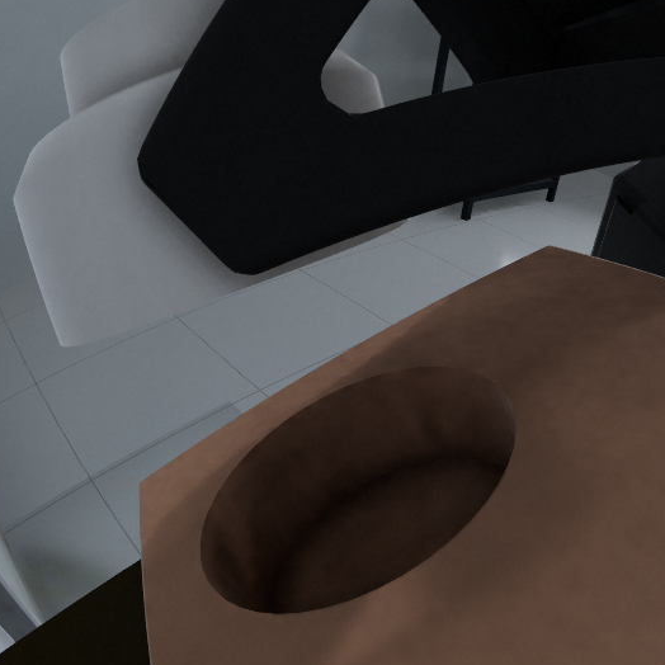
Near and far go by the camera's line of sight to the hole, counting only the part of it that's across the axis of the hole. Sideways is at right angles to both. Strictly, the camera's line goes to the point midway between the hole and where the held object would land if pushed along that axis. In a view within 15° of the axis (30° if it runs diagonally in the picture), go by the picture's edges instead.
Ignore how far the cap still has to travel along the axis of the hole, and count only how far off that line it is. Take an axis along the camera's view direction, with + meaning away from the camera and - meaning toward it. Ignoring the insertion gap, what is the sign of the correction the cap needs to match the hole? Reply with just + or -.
-
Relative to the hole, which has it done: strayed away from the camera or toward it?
away
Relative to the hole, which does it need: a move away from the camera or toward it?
toward
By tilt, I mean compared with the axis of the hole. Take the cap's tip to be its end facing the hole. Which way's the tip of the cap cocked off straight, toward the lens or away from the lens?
Toward
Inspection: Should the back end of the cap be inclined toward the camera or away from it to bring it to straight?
The back end should be inclined 3° toward the camera.
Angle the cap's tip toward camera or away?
away
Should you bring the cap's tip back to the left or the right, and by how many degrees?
The right, 10°
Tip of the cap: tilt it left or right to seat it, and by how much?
Right by 10°
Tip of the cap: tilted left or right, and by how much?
Left by 10°
